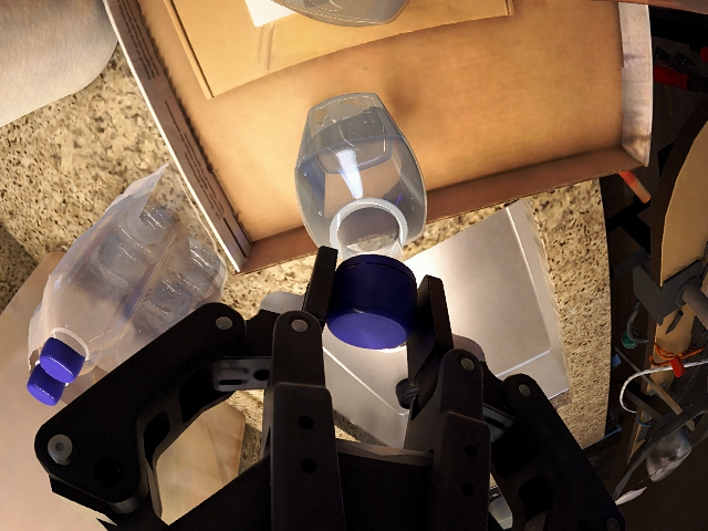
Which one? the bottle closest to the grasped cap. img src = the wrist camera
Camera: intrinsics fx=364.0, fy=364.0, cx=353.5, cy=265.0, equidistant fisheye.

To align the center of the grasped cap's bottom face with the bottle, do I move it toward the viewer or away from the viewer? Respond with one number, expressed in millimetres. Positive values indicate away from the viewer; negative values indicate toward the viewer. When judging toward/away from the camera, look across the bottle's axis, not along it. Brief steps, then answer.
Leading end at [375, 279], bottle at [373, 259]
Gap along the axis ≈ 7.9 mm
Pushed straight on, it lands at [373, 266]
Its miss has a component of 6.5 px away from the viewer
Scale that way ≈ 2.1 px/mm
Offset = 6.5 / 2.1 = 3.1 mm
=> -3.1
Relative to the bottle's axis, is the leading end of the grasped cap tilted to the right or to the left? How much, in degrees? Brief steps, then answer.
Leading end at [375, 279]
20 mm back along its center line: [368, 327]
If it were straight, that would be at [382, 318]
The difference has a component of 14.8 px to the left
At about 3.04 px/mm, that's 14.8 / 3.04 = 4.9 mm
Its tail end leans asin(4.9 / 20) = 14° that way, so its leading end points to the right
=> right, 14°
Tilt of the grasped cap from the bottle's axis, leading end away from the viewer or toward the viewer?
toward
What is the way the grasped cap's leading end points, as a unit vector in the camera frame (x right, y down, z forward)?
[0.15, -0.78, 0.61]
